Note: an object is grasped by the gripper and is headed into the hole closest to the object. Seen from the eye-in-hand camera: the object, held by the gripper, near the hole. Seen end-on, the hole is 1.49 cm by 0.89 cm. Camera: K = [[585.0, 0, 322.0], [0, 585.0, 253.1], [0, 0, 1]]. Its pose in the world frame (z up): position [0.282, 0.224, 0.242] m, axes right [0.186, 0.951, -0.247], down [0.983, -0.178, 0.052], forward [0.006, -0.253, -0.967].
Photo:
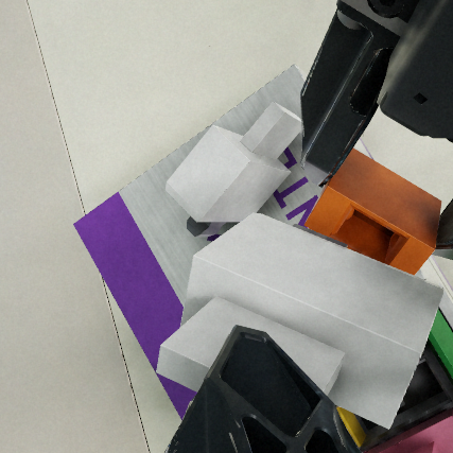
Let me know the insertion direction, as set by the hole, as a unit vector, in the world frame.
[-0.48, 0.11, -0.87]
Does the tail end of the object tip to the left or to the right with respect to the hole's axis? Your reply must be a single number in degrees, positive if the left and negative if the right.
9
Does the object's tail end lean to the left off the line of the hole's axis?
yes
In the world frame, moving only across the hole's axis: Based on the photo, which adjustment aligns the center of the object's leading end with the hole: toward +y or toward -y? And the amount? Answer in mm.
9 mm +y
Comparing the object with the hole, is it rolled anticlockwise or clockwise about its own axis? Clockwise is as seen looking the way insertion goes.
anticlockwise
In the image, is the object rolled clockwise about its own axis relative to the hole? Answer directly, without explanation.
no
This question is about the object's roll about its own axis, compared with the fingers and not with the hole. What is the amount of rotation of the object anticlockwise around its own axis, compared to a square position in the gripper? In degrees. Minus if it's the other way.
13
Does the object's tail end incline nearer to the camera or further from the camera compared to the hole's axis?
nearer
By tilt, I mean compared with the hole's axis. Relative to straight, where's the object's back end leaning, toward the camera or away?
It's leaning toward the camera.
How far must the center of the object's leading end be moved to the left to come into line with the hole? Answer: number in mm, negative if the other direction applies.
-11
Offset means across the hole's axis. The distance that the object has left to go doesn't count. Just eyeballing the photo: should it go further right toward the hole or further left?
It should go further right.
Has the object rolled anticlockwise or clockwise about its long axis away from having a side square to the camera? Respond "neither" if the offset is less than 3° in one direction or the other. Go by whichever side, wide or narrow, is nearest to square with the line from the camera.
anticlockwise
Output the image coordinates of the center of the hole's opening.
[368, 236]
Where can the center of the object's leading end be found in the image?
[320, 243]
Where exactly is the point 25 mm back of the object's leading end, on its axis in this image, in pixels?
[280, 286]
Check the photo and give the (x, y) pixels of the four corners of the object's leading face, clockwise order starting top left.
[300, 222], [348, 241], [340, 264], [294, 245]
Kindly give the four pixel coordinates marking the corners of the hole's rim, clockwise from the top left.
[350, 206], [405, 238], [385, 265], [332, 235]
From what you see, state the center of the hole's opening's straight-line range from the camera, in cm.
15.2 cm
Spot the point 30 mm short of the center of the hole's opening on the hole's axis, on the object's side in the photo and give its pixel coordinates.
[345, 307]
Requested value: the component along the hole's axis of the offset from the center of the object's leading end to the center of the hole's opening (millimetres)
11
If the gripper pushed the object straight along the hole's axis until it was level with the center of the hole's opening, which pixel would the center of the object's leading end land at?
[330, 221]
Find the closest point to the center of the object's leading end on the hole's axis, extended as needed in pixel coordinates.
[360, 260]
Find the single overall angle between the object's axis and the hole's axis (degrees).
12
